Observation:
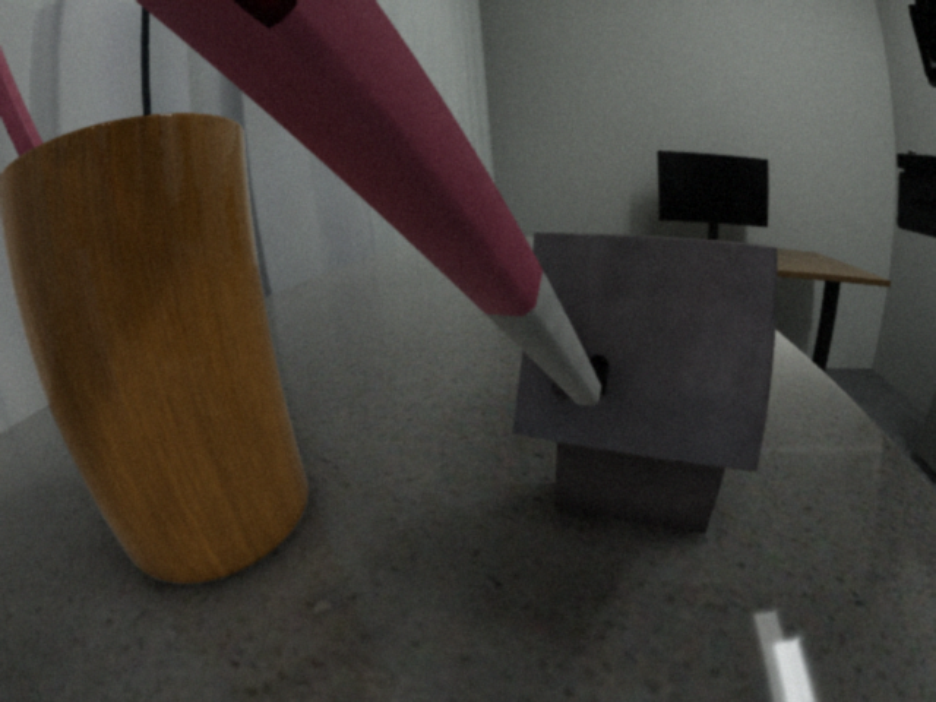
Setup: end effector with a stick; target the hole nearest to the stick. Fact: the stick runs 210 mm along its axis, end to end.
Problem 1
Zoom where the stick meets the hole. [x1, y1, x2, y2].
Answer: [510, 310, 670, 470]
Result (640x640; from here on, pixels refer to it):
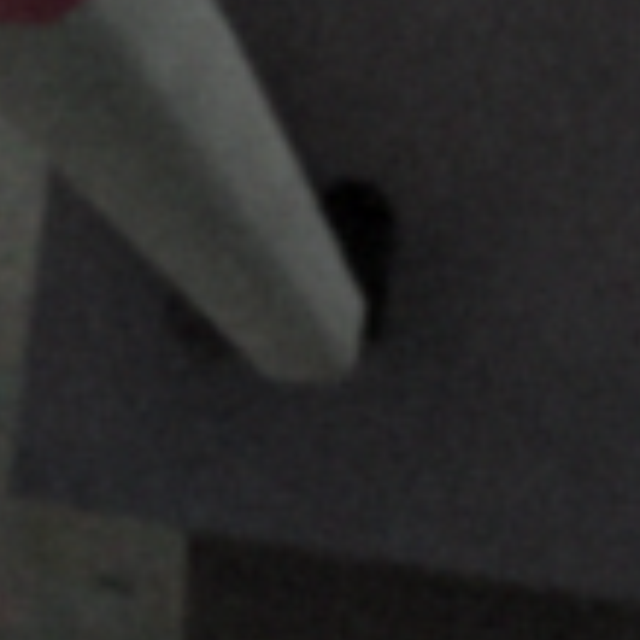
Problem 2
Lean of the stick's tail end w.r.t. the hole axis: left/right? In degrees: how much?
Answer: right, 1.1°
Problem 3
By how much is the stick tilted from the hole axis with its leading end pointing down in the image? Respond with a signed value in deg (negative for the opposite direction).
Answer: 16.1
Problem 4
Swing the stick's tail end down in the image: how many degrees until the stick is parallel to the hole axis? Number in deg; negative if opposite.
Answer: 16.1
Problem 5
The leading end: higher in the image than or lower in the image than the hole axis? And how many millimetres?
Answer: lower, 3 mm
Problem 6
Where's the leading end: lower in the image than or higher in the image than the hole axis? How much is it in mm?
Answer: lower, 3 mm
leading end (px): (311, 334)
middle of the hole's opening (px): (278, 268)
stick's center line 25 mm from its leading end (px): (169, 136)
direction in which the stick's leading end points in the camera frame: [0.42, 0.32, 0.85]
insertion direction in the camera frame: [0.46, 0.05, 0.89]
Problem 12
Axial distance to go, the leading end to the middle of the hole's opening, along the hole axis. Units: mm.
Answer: Can't tell exactly when looking along the axis: about 7 to 18 mm. A side view would help.
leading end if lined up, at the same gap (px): (225, 270)
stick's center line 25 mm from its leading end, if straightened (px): (145, 373)
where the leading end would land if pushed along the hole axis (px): (354, 323)
